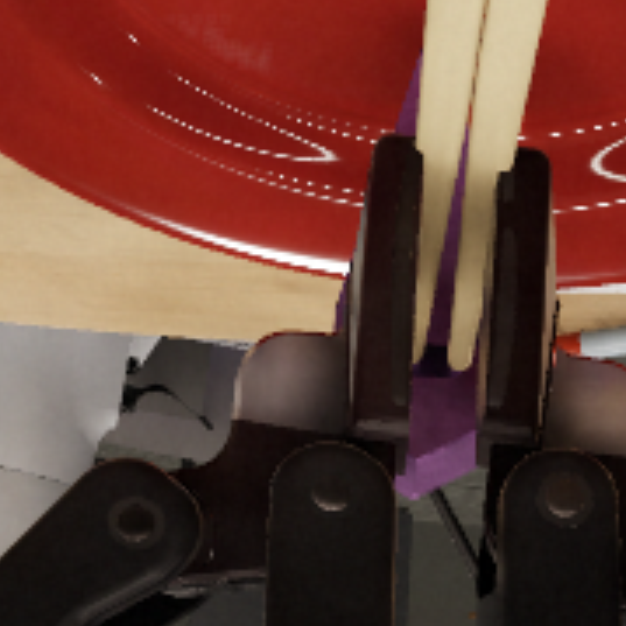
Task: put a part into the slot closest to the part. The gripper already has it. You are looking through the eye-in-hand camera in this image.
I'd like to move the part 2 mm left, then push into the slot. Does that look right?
Not yet. Swing the part's back end 10° toward the camera, pivoting on its leading end. Roll it 6° counterclockwise, as seen from its back end. Then make that move, and slide it straight in.
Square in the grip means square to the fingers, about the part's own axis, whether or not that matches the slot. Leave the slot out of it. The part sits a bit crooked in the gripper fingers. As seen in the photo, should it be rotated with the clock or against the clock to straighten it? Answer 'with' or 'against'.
against
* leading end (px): (435, 356)
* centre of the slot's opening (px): (421, 360)
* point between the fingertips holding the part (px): (458, 184)
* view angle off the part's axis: 29°
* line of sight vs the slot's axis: 18°
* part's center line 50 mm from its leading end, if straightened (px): (456, 219)
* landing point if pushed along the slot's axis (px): (434, 363)
